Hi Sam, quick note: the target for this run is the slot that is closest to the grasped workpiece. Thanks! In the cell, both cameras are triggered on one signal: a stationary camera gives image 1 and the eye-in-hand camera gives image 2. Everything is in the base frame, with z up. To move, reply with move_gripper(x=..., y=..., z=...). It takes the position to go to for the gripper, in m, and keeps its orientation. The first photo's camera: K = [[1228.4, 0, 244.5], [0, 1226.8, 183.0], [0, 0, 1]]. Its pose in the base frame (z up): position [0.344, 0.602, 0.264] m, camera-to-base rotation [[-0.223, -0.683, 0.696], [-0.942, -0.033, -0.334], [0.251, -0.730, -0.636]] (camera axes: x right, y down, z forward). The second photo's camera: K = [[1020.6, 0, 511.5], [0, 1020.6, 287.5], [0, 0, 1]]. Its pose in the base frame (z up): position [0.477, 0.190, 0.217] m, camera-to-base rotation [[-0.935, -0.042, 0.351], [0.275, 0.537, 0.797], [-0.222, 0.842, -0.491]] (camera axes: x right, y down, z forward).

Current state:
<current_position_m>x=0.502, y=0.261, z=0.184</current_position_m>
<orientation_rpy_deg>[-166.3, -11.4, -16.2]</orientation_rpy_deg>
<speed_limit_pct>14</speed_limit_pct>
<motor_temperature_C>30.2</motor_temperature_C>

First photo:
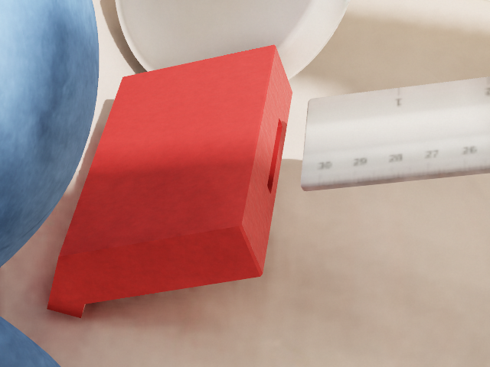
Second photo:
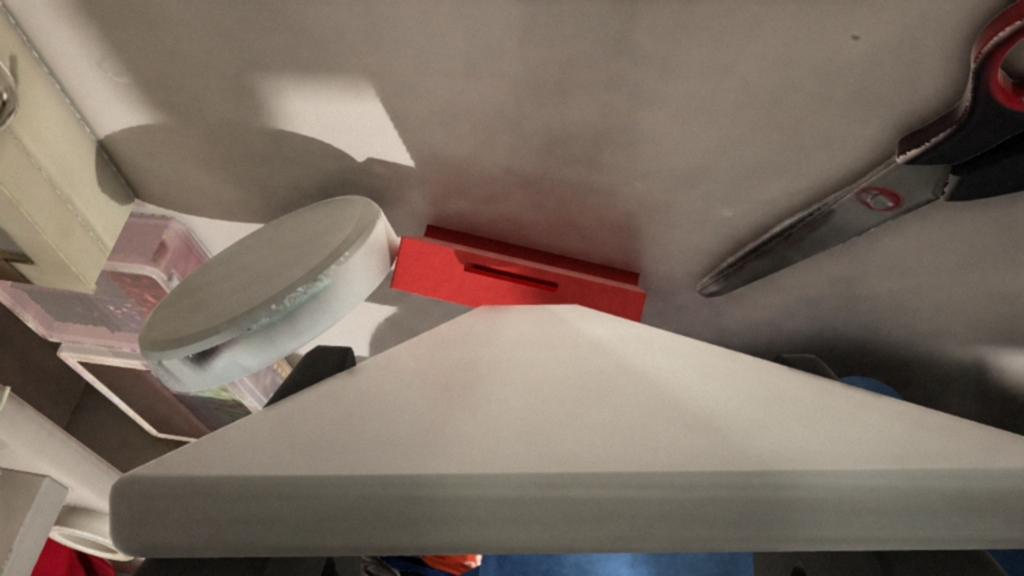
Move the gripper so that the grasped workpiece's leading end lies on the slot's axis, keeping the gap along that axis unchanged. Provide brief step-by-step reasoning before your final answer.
Now at x=0.502, y=0.261, z=0.184
Move by x=0.007, y=-0.007, z=-0.007
x: 0.502 + 0.007 = 0.509
y: 0.261 - 0.007 = 0.254
z: 0.184 - 0.007 = 0.177
So: move_gripper(x=0.509, y=0.254, z=0.177)

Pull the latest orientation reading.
[-166.3, -11.4, -16.2]

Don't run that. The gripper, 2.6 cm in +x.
move_gripper(x=0.528, y=0.261, z=0.184)
